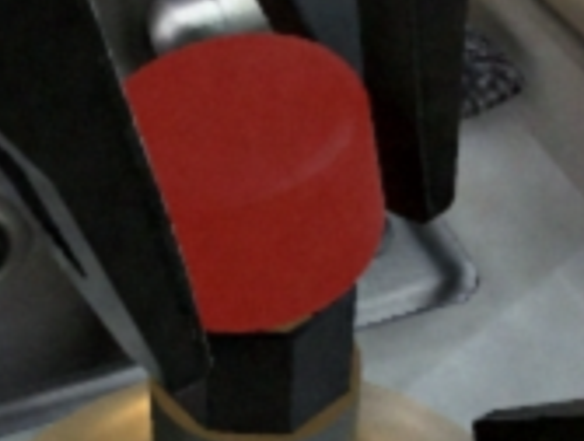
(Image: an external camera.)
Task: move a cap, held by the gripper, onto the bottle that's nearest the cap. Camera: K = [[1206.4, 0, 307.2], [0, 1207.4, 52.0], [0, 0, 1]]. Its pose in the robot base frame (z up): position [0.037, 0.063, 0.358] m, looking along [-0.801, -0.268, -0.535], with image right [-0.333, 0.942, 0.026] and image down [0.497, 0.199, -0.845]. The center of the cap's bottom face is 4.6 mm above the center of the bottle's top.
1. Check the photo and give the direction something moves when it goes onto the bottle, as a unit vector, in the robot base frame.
[0.00, 0.00, -1.00]

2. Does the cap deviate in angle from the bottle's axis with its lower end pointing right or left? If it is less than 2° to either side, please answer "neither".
Right

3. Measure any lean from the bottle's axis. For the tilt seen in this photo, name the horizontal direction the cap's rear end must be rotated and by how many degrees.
Right, 10.0°

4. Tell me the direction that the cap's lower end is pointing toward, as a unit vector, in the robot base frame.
[-0.12, 0.14, -0.98]

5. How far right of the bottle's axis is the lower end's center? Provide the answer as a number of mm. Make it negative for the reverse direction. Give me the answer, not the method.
0.1

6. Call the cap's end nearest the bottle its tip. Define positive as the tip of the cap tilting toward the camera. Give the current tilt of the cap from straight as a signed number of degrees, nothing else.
-3.5

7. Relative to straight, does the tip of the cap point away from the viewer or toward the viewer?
away

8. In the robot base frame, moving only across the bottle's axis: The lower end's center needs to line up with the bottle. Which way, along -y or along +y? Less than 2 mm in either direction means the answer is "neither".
neither

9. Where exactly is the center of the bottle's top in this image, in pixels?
[255, 265]

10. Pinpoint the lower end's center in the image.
[256, 236]

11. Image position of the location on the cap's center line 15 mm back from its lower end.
[233, 143]

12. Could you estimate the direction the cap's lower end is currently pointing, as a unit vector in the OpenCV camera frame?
[0.15, 0.80, 0.58]

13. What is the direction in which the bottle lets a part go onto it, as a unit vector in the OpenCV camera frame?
[-0.03, 0.84, 0.53]

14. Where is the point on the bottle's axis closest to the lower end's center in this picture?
[255, 236]

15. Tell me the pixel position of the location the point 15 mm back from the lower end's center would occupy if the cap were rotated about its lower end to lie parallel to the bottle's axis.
[256, 137]
